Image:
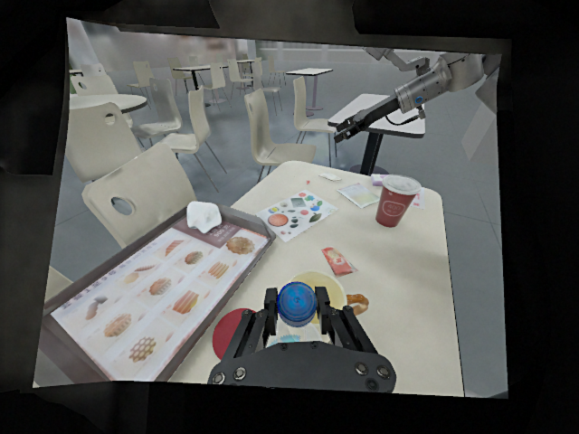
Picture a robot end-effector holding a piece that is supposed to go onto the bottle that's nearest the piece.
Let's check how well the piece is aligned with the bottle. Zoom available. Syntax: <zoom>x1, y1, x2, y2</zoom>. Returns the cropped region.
<zoom>260, 270, 360, 370</zoom>
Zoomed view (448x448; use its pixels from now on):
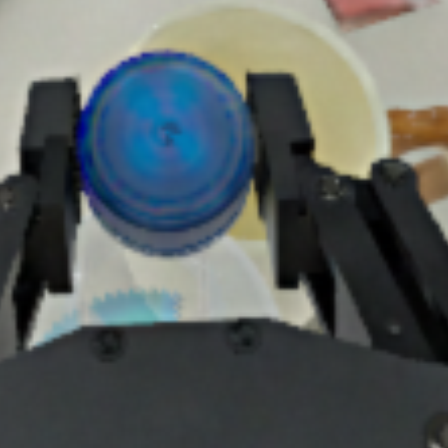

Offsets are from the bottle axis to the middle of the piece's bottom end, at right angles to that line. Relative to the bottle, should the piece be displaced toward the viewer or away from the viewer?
Toward the viewer

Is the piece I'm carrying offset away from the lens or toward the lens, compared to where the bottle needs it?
It's offset away from the lens.

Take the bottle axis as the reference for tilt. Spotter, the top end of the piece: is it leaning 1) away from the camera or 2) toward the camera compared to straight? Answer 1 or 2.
2

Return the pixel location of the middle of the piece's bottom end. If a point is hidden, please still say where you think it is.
(165, 166)

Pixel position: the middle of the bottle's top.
(145, 277)

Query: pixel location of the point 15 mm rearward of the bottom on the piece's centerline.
(166, 136)

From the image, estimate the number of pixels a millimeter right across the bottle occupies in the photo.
5.3

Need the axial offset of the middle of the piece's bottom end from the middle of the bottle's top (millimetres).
18.4 mm

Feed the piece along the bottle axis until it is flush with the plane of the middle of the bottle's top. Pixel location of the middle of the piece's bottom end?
(162, 212)
